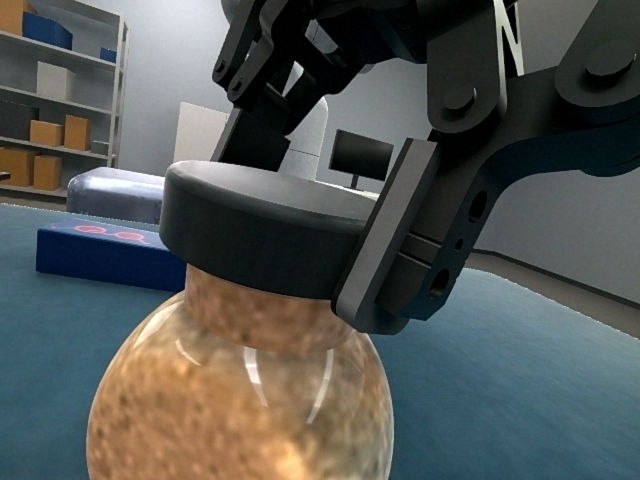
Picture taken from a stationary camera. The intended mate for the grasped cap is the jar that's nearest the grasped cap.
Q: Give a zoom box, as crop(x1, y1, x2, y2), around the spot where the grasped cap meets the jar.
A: crop(60, 30, 450, 420)
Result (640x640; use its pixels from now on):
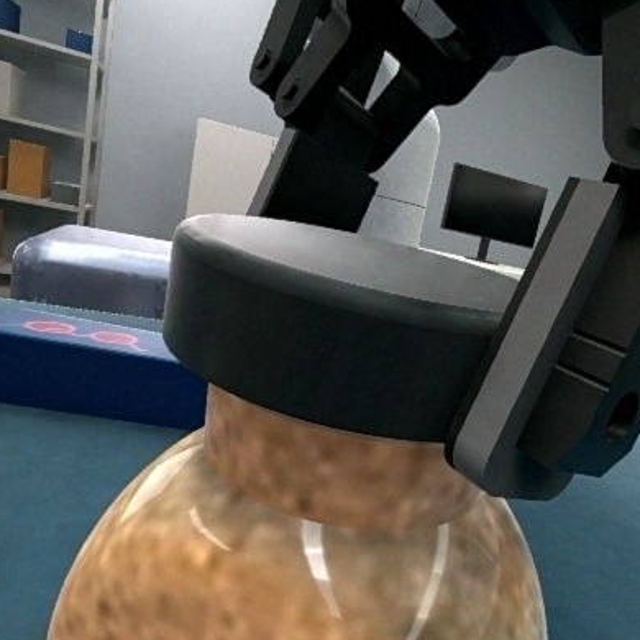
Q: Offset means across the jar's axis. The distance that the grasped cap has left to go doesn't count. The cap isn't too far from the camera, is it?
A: No, it isn't.
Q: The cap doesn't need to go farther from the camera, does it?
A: Yes, it does.
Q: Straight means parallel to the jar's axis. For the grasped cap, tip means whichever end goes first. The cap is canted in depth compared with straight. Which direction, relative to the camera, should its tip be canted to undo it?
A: Toward the camera
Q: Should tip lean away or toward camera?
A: toward
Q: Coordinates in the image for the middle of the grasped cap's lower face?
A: (367, 353)
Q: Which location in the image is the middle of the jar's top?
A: (365, 381)
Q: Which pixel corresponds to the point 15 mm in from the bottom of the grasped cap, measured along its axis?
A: (386, 269)
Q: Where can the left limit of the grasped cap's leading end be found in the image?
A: (177, 312)
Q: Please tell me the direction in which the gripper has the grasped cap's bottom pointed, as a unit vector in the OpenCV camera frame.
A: [-0.24, 0.94, 0.26]
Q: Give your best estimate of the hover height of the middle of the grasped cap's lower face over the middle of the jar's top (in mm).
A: 6.7 mm
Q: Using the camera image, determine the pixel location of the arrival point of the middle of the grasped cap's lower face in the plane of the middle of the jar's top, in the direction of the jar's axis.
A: (360, 390)
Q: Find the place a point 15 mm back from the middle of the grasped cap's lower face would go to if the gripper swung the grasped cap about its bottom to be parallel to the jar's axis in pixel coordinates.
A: (384, 268)
